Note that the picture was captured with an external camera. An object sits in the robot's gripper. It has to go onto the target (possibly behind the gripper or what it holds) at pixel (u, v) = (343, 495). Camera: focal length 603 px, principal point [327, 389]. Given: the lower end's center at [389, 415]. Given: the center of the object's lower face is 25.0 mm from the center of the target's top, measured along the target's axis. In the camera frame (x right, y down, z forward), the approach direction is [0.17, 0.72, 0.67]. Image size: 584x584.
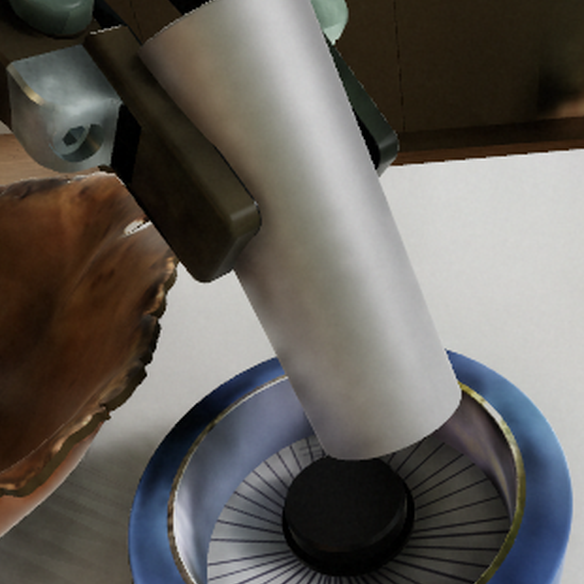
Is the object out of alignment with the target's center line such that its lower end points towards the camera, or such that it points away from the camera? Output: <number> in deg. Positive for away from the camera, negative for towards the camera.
-21
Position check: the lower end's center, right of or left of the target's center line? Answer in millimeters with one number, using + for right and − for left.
13.6
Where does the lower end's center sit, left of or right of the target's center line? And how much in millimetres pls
13.6 mm right
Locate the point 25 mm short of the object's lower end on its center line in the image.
[342, 310]
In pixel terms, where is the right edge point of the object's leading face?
[458, 386]
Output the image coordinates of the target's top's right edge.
[404, 484]
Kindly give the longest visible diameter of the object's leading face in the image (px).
149
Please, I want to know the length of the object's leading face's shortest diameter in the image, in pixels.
64
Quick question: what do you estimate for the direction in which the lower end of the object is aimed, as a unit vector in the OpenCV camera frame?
[0.40, 0.84, 0.35]
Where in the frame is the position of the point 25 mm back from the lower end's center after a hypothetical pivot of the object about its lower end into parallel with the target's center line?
[376, 321]
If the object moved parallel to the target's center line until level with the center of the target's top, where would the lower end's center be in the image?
[399, 487]
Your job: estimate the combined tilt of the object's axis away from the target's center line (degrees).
24
